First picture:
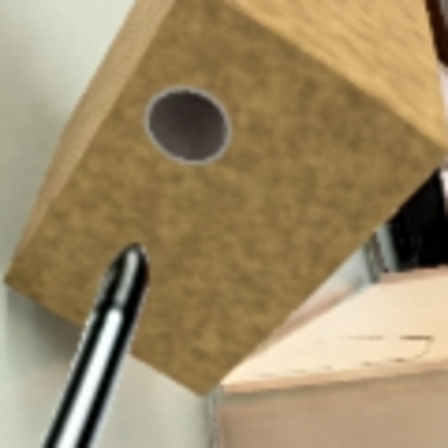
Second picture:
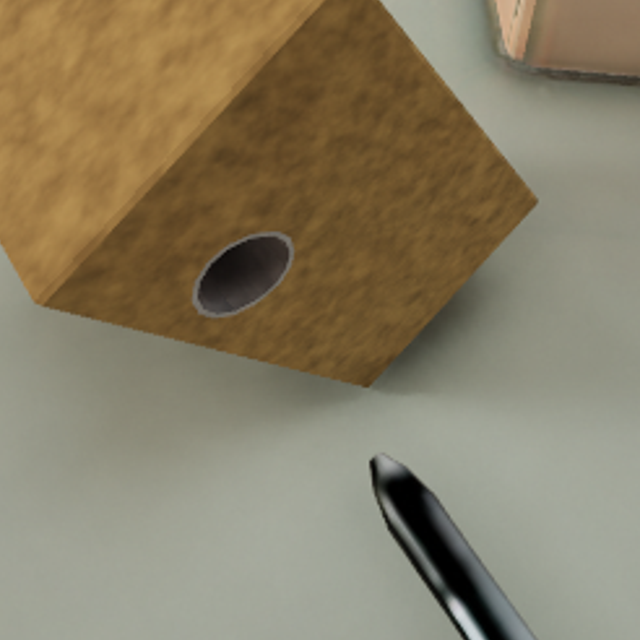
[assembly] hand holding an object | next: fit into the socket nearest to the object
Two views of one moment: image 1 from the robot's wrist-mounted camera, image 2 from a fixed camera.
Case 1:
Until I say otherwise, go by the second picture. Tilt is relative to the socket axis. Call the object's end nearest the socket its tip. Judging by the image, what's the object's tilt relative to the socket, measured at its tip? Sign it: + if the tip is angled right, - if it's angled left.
5°

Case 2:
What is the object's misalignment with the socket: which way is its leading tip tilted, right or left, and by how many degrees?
Right, 5 degrees

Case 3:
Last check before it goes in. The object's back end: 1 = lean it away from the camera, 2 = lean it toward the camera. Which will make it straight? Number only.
1

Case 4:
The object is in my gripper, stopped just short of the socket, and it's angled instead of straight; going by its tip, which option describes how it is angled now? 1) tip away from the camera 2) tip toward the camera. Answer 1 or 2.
1

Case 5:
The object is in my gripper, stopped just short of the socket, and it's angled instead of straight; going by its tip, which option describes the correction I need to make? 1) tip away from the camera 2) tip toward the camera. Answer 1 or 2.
2

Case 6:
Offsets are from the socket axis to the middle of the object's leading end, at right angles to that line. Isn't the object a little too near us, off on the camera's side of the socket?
No

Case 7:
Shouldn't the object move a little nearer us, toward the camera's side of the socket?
Yes
